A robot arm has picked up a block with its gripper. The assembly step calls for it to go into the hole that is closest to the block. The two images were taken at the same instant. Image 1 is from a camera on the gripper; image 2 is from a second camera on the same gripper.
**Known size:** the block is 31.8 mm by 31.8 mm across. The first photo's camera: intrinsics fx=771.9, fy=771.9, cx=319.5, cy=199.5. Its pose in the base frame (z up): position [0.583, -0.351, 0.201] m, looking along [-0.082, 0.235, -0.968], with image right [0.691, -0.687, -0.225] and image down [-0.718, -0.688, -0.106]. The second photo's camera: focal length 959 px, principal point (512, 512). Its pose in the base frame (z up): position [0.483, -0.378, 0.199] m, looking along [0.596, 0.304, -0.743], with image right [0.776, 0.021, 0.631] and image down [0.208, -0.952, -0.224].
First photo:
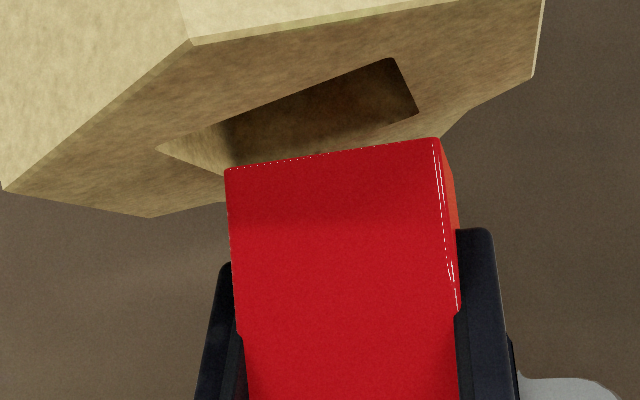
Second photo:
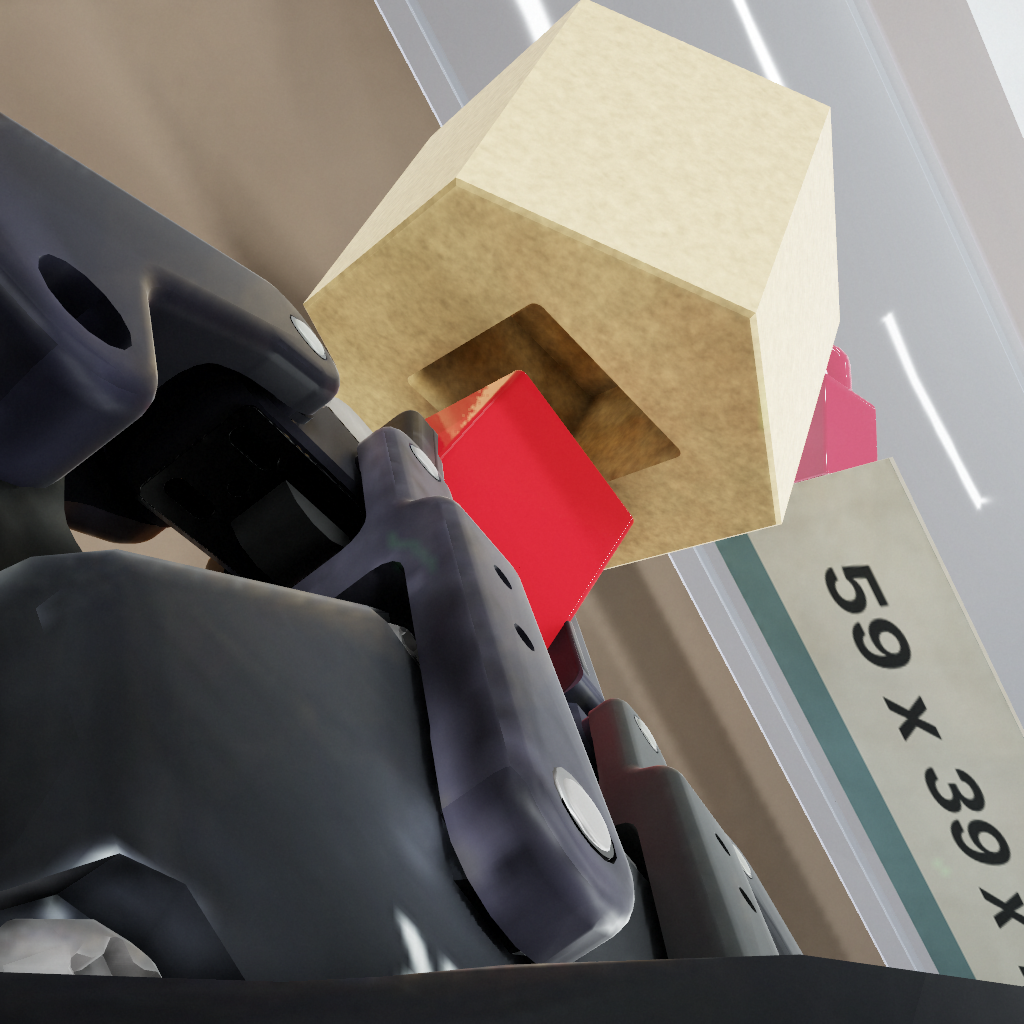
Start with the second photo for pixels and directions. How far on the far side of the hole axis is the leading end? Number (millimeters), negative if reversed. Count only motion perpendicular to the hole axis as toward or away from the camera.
+7.1
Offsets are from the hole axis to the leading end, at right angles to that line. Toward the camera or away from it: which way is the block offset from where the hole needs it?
Away
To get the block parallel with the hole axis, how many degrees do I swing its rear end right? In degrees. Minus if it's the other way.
+9
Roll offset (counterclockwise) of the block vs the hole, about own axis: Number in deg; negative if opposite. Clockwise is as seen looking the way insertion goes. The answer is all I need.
0
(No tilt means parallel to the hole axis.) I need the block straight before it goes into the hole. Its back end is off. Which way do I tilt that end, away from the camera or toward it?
Away from the camera.
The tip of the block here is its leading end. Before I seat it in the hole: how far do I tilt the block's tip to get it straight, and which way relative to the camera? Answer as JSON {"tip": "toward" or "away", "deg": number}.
{"tip": "toward", "deg": 7}
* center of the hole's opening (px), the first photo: (301, 128)
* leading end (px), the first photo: (347, 171)
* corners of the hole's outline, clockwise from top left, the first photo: (150, 148), (392, 55), (420, 113), (236, 181)
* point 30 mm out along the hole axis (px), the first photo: (360, 313)
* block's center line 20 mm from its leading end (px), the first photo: (361, 295)
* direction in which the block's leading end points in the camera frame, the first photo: [-0.10, -0.98, 0.16]
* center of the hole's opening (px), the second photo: (538, 415)
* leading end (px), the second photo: (516, 473)
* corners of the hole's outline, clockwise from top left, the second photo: (404, 379), (536, 300), (684, 454), (541, 505)
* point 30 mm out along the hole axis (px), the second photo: (468, 554)
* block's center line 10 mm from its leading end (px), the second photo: (487, 509)
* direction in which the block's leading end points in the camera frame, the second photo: [0.48, -0.61, 0.63]
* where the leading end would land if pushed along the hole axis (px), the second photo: (532, 441)
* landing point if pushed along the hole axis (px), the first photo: (333, 127)
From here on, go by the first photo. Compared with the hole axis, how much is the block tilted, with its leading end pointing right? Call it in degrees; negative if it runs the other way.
+12
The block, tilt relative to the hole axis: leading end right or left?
right
